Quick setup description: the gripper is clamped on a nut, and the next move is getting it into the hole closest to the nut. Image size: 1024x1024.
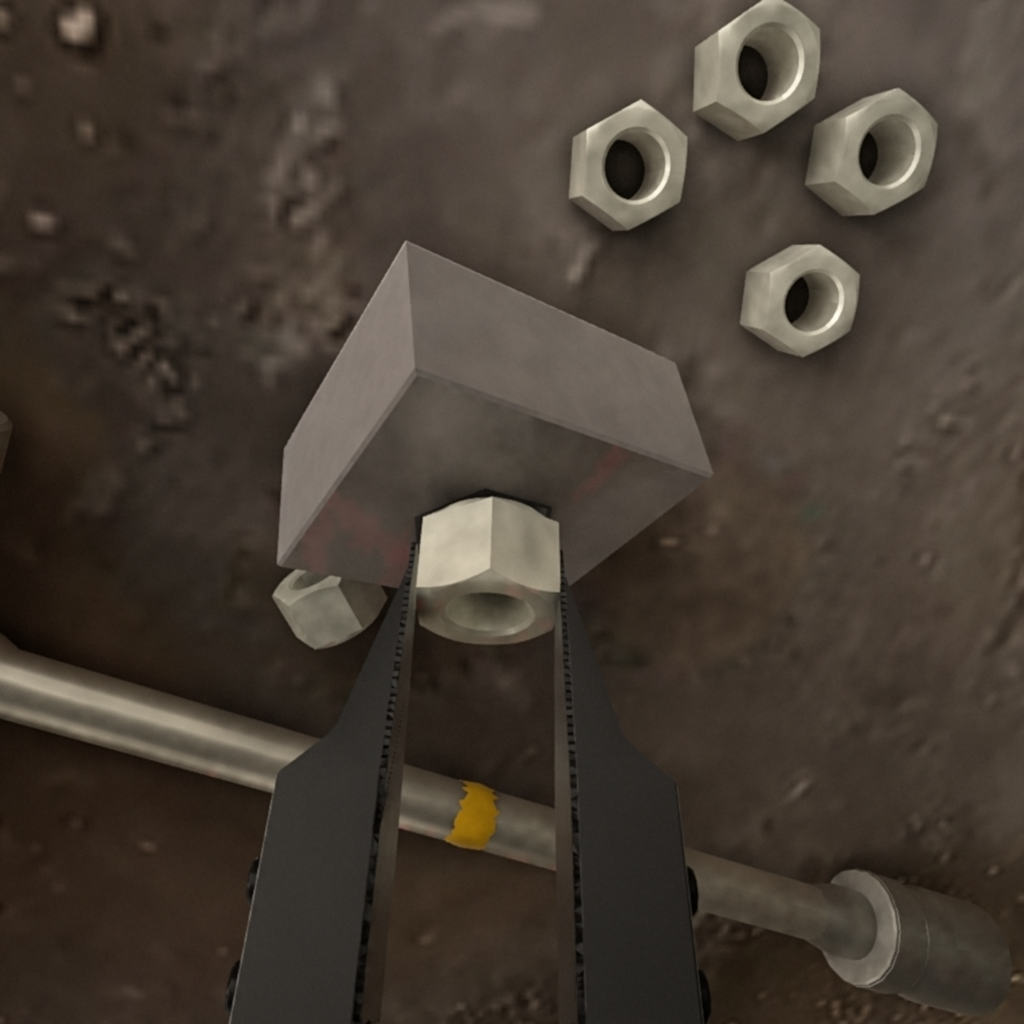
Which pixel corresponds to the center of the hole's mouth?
(483,533)
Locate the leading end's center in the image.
(490,532)
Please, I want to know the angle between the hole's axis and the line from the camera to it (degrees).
58
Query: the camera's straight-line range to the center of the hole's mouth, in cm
12.3 cm
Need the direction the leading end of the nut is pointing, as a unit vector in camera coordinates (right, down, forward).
[0.01, -0.82, 0.58]
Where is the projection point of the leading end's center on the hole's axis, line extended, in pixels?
(486,562)
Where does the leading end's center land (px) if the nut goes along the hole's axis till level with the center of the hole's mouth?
(486,503)
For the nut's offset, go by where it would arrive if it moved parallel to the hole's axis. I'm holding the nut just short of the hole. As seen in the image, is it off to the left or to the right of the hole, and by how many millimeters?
To the right, 1.1 mm
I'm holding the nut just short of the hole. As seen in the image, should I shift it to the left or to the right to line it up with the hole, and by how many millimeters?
To the left, 1.1 mm
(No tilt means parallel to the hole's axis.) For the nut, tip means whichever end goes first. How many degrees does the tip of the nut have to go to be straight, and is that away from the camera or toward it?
2°, toward the camera
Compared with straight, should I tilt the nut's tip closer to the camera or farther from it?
Closer to the camera.
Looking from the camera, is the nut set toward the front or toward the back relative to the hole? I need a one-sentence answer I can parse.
It is set toward the front.
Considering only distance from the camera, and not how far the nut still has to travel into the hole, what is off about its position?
It is too close to the camera
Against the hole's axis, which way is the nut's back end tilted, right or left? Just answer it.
left
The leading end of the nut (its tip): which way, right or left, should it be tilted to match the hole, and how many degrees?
Left, 8°
